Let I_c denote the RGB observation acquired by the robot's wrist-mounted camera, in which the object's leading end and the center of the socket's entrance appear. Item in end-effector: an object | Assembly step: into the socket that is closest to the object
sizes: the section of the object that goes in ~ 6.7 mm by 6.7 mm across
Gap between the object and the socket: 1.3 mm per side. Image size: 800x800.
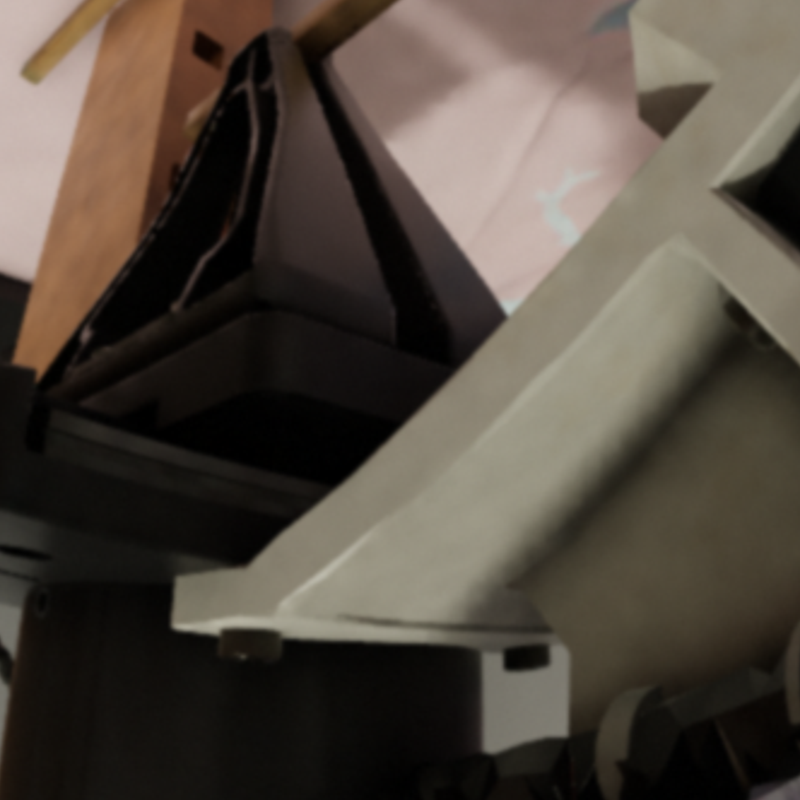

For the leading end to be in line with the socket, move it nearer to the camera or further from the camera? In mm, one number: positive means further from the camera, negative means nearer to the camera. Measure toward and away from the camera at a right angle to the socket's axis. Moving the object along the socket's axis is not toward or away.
0.0
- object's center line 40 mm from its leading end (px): (319, 32)
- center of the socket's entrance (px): (187, 187)
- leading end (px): (196, 132)

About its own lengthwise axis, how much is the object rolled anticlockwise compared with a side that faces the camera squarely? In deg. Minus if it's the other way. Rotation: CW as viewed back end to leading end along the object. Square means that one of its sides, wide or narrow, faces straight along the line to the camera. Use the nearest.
23
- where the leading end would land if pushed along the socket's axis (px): (164, 157)
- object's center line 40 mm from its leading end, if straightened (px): (331, 25)

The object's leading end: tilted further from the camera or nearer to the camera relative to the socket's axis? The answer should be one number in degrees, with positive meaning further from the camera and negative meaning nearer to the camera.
7

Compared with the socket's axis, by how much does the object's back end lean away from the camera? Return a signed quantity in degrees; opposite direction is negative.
-7
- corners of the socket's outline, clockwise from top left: (173, 160), (206, 180), (202, 213), (167, 194)

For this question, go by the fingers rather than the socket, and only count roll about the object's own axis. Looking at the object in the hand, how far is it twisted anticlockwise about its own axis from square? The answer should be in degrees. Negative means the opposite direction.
-10
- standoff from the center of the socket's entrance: 11.1 mm
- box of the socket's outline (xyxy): [167, 160, 206, 213]
